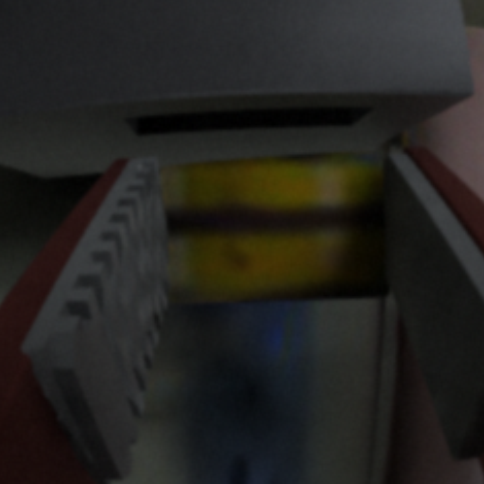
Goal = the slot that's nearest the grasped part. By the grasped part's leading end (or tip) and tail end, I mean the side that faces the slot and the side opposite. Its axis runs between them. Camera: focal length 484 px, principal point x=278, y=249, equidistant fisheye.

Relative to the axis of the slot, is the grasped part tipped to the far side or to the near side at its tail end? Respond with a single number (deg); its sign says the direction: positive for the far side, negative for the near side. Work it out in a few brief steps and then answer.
If it were straight, the grasped part would be seen about 82° from end-on
It's seen about 84° from end-on
Its tail end leans 84 - 82 = 2° to the far side, so its leading end points to the near side
Final answer: 2
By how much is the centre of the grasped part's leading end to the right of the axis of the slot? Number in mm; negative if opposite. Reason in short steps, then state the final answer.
Leading end at x=271, y=159, slot at x=248, y=119
Gap along the axis ≈ 6.8 mm
Pushed straight in, it lands at x=268, y=118
Its miss has a component of 20.5 px right
Scale that way ≈ 6.17 px/mm
Offset = 20.5 / 6.17 = 3.3 mm
Final answer: 3.3
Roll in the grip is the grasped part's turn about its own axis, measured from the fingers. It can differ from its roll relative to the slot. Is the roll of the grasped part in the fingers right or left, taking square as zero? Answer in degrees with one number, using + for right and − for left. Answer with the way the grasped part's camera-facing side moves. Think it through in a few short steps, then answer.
Across its leading end, its midline runs from x=166, y=168 to x=378, y=153
Square in the fingers, that would run from x=164, y=167 to x=376, y=153
So it's rolled about 3° left
Final answer: -3
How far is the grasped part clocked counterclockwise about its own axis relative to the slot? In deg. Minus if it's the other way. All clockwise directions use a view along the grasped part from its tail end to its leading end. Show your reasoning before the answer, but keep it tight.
Across its leading end, its midline runs from x=166, y=168 to x=378, y=153
Matched to the slot, that would run from x=163, y=166 to x=374, y=154
So it's rolled about 9° counterclockwise
Final answer: 9
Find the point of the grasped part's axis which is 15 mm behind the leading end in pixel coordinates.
x=277, y=252
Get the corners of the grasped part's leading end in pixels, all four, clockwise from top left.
x=157, y=165, x=384, y=149, x=372, y=156, x=173, y=170
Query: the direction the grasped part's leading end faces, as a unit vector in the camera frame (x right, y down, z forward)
[-0.07, -0.99, -0.09]
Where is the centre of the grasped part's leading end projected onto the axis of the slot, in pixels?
x=250, y=160
